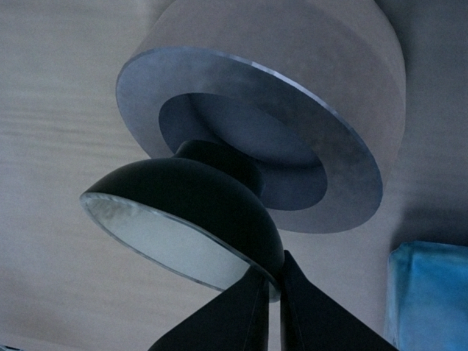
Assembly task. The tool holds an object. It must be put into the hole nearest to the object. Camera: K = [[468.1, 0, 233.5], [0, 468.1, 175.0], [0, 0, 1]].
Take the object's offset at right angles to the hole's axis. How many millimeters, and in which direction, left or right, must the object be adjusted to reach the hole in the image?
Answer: 3.9 mm, right
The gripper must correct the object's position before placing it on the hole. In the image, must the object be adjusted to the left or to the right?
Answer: To the right
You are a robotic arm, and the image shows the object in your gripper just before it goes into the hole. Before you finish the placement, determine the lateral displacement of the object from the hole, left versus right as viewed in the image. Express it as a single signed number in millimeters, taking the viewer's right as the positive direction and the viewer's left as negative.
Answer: -3.9 mm
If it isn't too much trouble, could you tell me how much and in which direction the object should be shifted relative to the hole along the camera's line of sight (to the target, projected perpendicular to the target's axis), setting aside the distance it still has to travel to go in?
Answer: 4.5 mm toward the camera
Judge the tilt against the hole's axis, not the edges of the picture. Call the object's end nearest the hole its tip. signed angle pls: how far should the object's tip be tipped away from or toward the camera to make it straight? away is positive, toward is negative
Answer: +3°
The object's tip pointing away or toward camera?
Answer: toward
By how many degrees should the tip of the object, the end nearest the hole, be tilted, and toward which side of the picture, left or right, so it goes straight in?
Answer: 2° to the right
